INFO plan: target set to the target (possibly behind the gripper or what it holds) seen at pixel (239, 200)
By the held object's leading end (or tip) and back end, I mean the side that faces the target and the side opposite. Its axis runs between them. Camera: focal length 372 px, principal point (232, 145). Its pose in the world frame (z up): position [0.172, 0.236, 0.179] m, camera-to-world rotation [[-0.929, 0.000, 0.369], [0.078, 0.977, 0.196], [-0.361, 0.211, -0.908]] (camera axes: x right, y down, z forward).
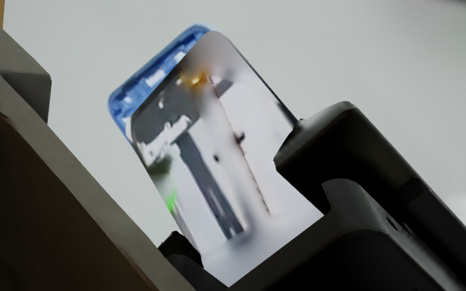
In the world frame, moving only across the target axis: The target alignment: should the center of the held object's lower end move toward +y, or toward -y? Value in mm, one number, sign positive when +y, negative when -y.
9.4
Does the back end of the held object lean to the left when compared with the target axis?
Yes
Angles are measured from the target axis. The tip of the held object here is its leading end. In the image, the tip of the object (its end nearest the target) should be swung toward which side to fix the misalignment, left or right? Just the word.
left
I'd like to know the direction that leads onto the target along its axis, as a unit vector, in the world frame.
[0.00, 0.00, -1.00]
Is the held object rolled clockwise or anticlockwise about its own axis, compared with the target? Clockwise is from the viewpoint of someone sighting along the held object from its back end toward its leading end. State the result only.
Anticlockwise
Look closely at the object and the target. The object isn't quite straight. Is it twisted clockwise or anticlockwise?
anticlockwise
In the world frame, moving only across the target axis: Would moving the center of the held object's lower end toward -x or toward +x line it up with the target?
+x
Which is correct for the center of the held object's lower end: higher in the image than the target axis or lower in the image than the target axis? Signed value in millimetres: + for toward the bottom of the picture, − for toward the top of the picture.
-10.6
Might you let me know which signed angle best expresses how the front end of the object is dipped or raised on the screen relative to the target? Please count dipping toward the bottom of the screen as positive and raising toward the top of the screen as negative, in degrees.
+15.1°
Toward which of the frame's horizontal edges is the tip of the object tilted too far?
Toward the bottom edge
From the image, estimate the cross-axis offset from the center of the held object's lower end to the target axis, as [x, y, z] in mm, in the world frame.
[15.7, 9.4, 0.0]
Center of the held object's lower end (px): (253, 200)
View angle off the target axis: 29.1°
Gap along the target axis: 23.0 mm
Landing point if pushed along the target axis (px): (268, 184)
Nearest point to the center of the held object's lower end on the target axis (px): (222, 218)
